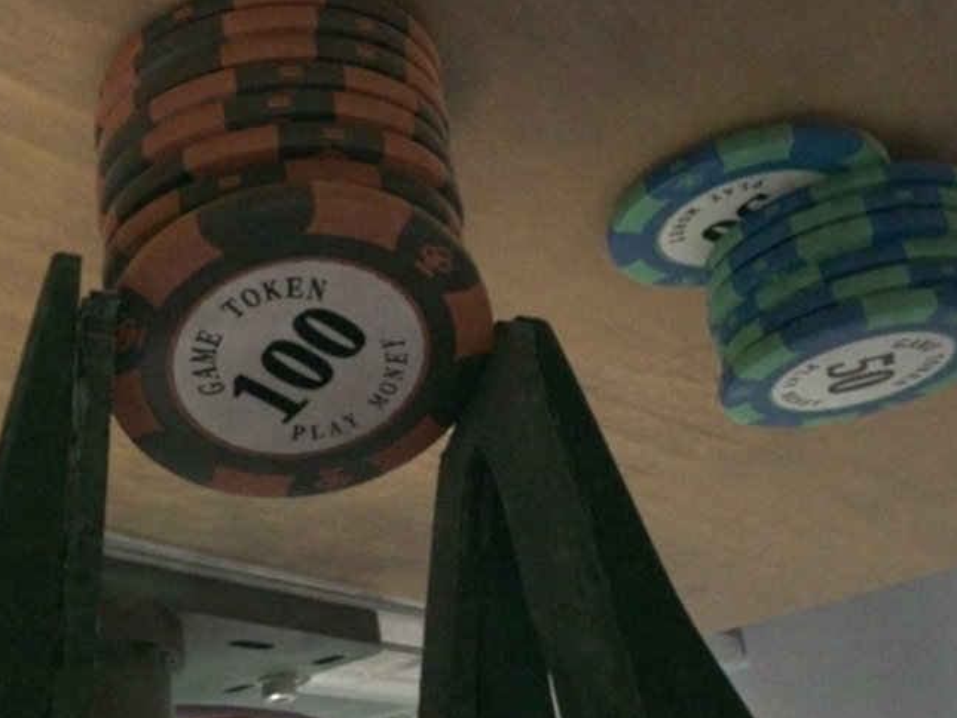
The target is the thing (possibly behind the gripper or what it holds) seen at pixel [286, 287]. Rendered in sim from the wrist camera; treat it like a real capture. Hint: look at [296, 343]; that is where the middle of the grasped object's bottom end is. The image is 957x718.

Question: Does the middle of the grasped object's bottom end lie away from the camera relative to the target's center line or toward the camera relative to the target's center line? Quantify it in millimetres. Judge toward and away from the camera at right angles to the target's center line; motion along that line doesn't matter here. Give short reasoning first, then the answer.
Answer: Leading end at [296, 343], target at [286, 287]
Gap along the axis ≈ 10.0 mm
Pushed straight on, it lands at [284, 258]
Its miss has a component of 29.2 px toward the camera
Scale that way ≈ 4.54 px/mm
Offset = 29.2 / 4.54 = 6.4 mm
Answer: Toward, 6.4 mm

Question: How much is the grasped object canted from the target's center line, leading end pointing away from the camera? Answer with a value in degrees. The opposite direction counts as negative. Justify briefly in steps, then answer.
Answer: If it were straight, the grasped object would be seen about 64° from end-on
It's seen about 41° from end-on
Its rear end leans 64 - 41 = 23° toward the camera, so its leading end points away from the camera
Answer: +23

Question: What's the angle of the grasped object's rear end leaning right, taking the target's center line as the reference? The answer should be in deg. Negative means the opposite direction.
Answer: +2

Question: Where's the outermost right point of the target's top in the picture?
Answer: [467, 263]

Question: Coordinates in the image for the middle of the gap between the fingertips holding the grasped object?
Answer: [299, 322]

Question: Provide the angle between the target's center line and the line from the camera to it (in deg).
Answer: 62°

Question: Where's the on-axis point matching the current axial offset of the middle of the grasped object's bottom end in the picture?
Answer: [296, 369]
